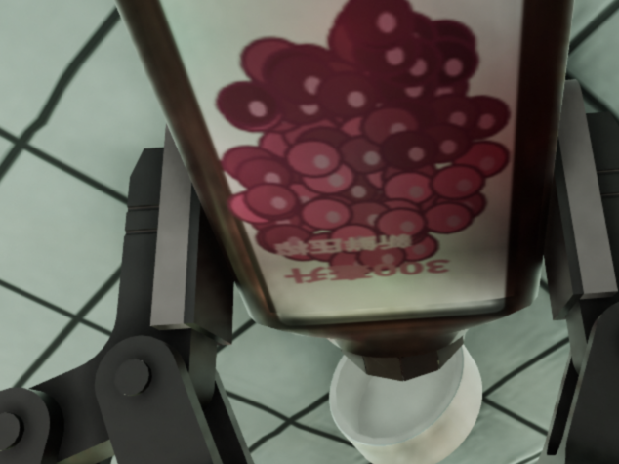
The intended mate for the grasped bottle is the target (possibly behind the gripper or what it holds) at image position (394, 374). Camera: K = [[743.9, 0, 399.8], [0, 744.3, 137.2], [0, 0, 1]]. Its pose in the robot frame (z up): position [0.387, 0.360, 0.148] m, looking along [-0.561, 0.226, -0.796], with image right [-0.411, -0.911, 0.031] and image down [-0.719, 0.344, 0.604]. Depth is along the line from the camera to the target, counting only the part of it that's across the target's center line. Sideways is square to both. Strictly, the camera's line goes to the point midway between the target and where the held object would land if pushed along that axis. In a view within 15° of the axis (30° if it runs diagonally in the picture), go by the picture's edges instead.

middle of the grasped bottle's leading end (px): (400, 317)
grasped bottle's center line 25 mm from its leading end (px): (392, 256)
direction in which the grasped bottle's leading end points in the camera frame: [0.07, 0.68, 0.73]
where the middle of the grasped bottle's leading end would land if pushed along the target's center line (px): (433, 362)
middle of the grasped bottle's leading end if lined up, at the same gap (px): (360, 330)
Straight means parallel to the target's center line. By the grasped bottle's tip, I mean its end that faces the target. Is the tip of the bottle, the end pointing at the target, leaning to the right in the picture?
No
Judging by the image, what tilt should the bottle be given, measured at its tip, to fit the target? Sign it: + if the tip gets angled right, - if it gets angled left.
13°
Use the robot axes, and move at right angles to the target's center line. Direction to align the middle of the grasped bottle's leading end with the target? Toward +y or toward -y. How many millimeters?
10.7 mm +y
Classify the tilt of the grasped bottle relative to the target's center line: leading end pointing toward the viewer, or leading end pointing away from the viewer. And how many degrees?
18° away
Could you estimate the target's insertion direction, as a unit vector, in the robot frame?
[-1.00, 0.00, 0.00]
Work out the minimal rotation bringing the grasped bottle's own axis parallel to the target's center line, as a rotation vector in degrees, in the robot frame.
[0, 10, 20]
